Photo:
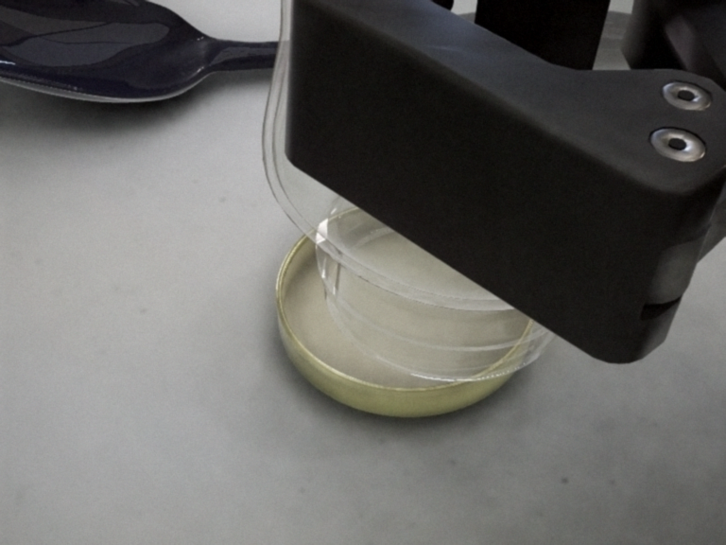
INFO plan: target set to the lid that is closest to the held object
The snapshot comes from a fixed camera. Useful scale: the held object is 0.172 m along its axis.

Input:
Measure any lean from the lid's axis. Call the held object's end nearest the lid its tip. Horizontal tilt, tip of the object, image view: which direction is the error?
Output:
Left
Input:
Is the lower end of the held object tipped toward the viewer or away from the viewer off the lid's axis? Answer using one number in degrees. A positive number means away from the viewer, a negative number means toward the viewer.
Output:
-6
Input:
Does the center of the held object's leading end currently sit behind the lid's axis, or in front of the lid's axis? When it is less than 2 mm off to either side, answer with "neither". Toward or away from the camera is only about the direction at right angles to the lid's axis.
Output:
In front
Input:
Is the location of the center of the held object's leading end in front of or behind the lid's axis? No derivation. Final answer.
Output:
In front
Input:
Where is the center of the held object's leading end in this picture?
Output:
(443, 296)
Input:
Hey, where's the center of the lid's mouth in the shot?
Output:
(406, 287)
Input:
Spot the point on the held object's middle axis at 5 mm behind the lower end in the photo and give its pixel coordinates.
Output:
(445, 281)
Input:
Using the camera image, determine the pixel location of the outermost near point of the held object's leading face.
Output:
(440, 383)
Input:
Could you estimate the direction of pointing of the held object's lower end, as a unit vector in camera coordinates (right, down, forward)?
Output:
[-0.07, 0.75, 0.66]
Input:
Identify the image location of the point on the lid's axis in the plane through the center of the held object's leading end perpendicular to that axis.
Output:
(406, 276)
